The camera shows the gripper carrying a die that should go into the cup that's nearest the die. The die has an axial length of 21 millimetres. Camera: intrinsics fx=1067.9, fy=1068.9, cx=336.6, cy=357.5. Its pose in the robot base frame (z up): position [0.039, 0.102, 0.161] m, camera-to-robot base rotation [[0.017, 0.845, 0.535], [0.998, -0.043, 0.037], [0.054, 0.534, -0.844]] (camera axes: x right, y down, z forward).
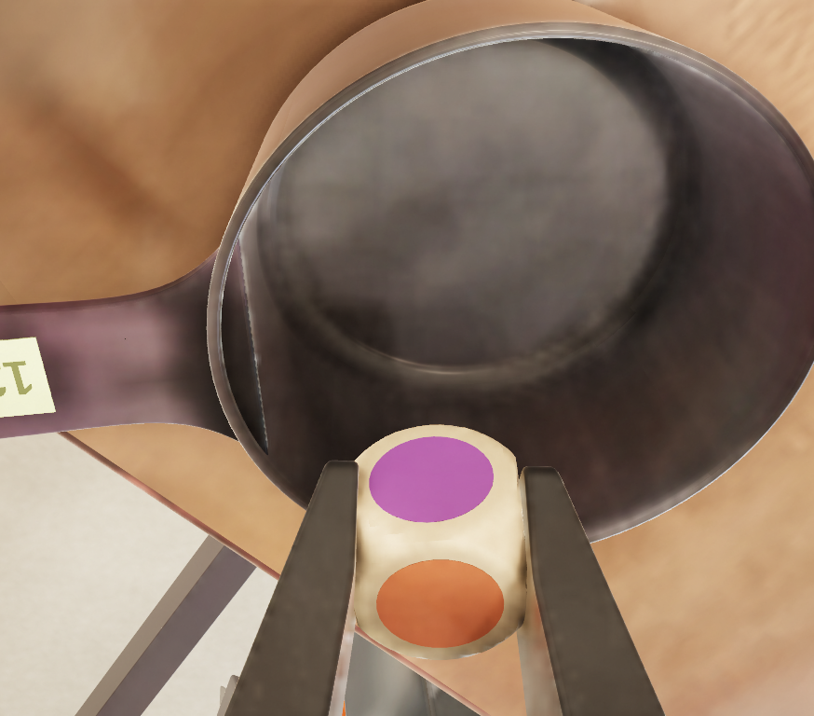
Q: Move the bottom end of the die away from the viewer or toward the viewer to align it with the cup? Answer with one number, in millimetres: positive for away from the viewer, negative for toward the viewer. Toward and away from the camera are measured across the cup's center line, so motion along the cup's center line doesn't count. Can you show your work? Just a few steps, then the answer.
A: Leading end at (435, 483), cup at (522, 334)
Gap along the axis ≈ 9.6 mm
Pushed straight in, it lands at (426, 440)
Its miss has a component of 76.0 px away from the viewer
Scale that way ≈ 5.95 px/mm
Offset = 76.0 / 5.95 = 12.8 mm
Final answer: -12.8
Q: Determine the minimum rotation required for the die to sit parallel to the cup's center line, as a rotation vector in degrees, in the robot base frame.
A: [-6, -3, 0]
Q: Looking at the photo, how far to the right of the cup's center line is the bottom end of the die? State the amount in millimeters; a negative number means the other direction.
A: -16.6
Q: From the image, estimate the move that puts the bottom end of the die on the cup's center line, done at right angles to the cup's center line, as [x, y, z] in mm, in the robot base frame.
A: [-16.9, 12.4, 0.0]
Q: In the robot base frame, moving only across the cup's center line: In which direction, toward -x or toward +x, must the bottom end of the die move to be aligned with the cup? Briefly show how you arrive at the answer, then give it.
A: Move to the right ≈ 16.6 mm, along [-0.28, 0.96, 0.00]
Move away from the viewer ≈ -12.8 mm, along [0.96, 0.28, 0.00]
x: 16.6 × -0.28 + -12.8 × 0.96 = -16.9 mm
Final answer: -x
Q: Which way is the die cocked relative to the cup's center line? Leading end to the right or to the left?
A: right
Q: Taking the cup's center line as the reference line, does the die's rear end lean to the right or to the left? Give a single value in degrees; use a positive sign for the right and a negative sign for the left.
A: -6
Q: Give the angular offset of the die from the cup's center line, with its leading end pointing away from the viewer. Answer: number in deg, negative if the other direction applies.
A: -1
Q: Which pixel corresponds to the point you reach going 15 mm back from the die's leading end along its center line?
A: (438, 565)
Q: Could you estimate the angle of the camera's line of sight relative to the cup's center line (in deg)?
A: 34
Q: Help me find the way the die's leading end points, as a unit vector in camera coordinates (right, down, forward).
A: [0.05, -0.58, 0.82]
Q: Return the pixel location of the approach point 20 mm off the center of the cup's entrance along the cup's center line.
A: (557, 421)
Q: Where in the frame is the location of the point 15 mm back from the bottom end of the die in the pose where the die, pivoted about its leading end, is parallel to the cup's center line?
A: (451, 561)
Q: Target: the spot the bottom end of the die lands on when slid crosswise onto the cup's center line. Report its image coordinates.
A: (538, 373)
